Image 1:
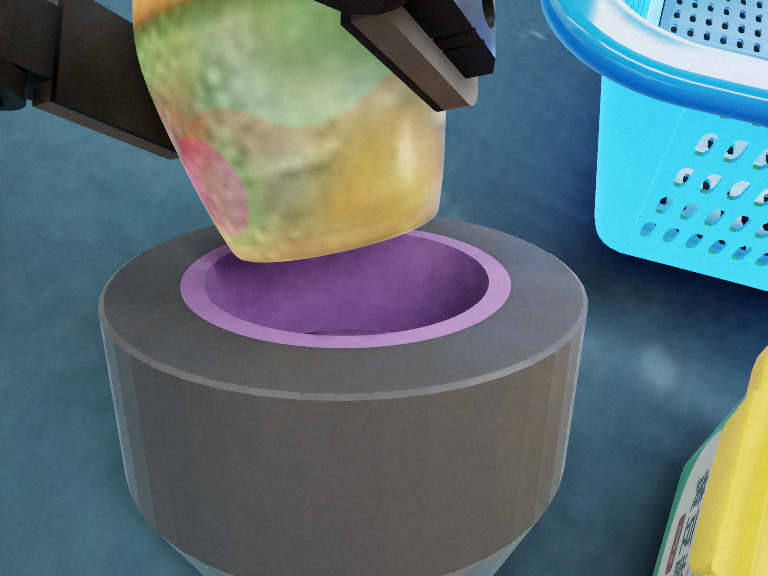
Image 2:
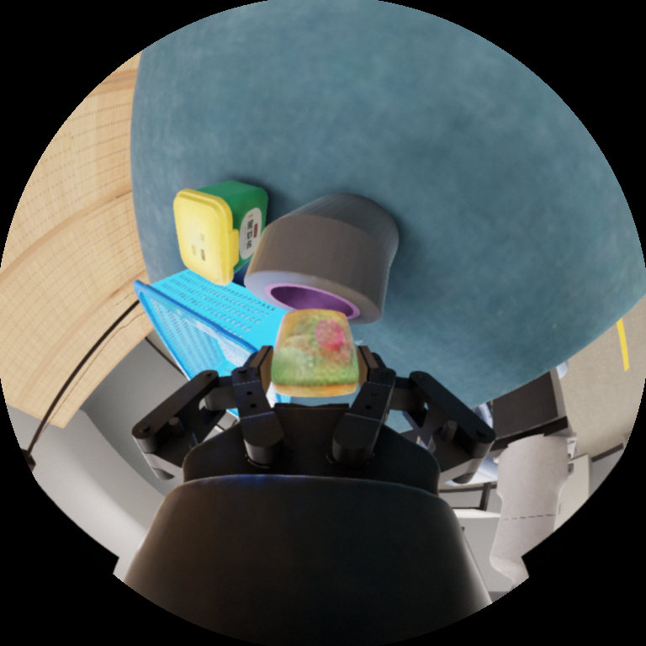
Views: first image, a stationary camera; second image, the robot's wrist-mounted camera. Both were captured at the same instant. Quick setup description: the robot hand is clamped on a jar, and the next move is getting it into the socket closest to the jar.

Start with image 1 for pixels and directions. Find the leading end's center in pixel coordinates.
(337, 233)

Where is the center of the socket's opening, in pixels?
(347, 272)

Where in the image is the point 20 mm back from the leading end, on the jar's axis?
(316, 140)

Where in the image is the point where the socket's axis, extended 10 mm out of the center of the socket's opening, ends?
(347, 227)

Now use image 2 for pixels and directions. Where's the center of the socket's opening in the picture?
(311, 303)

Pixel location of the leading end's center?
(314, 315)

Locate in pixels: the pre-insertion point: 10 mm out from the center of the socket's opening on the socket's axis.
(307, 317)

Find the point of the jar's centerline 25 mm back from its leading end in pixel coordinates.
(314, 351)

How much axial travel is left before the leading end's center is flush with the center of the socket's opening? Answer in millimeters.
7.4 mm

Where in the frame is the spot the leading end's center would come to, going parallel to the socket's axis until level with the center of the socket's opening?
(316, 306)

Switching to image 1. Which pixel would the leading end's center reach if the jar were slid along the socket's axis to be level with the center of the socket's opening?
(337, 265)

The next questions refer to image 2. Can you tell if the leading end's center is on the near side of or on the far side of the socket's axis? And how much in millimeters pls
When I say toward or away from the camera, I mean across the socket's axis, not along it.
2.4 mm to the far side

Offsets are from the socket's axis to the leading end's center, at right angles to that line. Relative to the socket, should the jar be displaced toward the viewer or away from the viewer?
Toward the viewer

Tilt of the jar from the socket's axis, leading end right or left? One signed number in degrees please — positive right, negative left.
-14

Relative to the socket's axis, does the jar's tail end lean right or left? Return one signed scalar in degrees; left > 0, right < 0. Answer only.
-14

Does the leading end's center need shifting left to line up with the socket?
yes

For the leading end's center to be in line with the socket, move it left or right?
left

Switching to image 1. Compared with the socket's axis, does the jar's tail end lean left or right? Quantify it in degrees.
12° left

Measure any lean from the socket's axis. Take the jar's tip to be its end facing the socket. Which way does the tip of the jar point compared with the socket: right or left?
Right

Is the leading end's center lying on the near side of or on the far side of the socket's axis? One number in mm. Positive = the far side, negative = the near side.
4.3
